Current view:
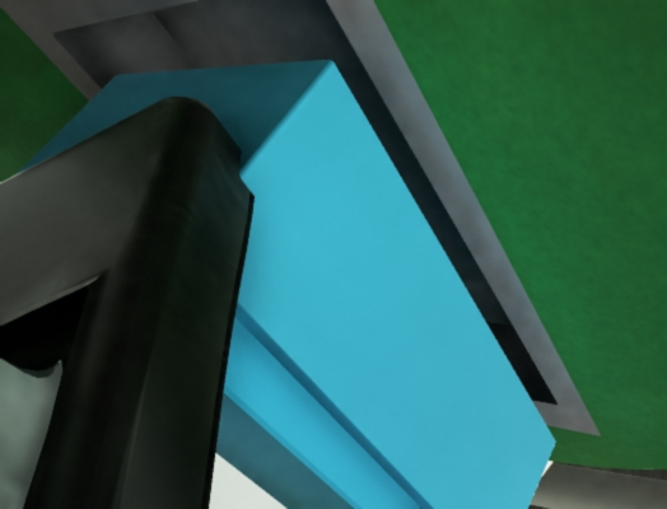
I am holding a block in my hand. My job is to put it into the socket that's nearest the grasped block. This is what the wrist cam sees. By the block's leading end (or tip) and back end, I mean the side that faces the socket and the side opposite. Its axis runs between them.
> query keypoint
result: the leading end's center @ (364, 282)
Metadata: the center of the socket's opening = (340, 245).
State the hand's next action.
Tilt the block's back end 4° right and 2° toward the camera, pivoting on its leading end. Shift the block 5 mm left. Then slide it straight in.
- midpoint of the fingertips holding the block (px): (326, 354)
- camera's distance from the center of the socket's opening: 8.8 cm
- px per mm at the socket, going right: 8.1
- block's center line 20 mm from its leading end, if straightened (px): (286, 432)
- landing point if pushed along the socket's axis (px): (376, 258)
